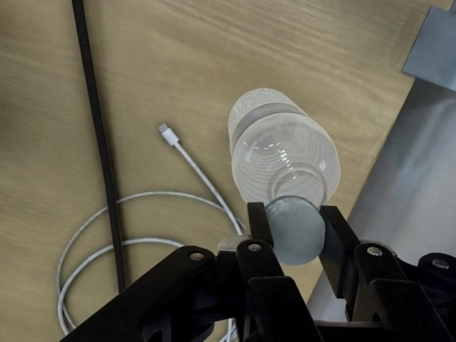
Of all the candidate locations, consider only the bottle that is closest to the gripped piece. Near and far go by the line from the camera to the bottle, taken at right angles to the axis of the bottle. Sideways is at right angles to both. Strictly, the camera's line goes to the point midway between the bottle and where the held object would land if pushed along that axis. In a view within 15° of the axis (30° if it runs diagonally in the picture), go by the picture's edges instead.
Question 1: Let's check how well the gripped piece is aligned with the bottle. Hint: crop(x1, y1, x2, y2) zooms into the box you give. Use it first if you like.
crop(190, 140, 330, 280)
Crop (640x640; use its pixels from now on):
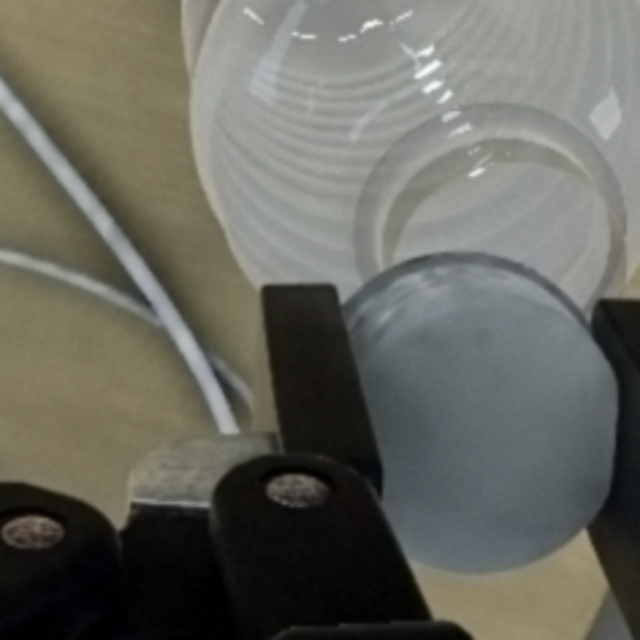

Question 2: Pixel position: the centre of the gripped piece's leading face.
(455, 398)

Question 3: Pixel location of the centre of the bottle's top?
(495, 246)

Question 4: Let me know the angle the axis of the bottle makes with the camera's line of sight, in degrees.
25.0

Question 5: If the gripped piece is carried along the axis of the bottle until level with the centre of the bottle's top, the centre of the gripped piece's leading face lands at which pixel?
(411, 278)

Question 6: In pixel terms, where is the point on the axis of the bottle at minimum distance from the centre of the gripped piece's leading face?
(553, 362)

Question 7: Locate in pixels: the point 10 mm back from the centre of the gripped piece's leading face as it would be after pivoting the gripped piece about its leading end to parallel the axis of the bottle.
(474, 449)

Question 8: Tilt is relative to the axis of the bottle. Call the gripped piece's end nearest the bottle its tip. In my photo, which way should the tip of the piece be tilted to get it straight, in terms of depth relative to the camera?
Toward the camera

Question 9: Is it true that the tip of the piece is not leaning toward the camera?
Yes

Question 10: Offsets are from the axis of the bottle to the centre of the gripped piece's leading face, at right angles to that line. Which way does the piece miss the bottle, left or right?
left

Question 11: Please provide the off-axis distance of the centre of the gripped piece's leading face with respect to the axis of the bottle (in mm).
9.8
